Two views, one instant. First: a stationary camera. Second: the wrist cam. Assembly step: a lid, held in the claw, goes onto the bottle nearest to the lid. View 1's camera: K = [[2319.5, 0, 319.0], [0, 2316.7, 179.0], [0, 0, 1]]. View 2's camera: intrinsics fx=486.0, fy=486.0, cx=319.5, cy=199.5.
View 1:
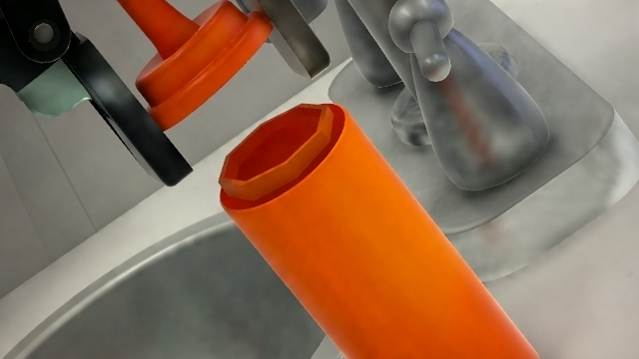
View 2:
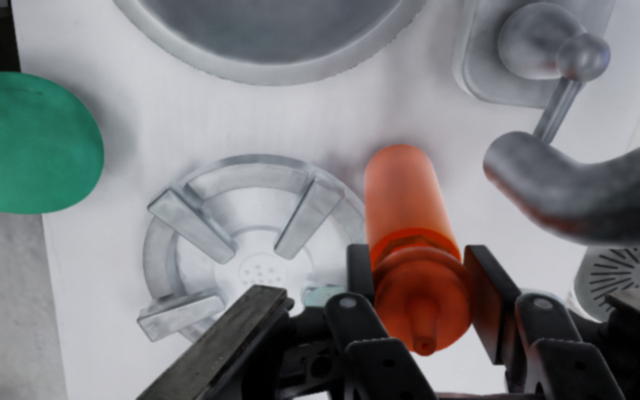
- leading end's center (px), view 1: [216, 80]
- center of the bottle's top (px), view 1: [272, 143]
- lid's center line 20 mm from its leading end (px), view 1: [156, 12]
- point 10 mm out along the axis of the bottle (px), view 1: [247, 109]
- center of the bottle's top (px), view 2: [414, 273]
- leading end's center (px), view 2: [419, 296]
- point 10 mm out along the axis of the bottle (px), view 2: [419, 289]
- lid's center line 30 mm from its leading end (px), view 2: [431, 343]
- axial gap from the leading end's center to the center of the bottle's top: 18.5 mm
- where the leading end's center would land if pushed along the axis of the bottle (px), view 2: [410, 265]
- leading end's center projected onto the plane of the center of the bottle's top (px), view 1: [261, 144]

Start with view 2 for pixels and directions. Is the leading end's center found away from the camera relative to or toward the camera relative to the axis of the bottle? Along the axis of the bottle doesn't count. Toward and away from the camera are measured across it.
toward

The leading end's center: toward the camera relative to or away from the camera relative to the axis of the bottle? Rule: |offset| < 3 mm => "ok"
toward

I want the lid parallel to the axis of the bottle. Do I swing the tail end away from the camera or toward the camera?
away
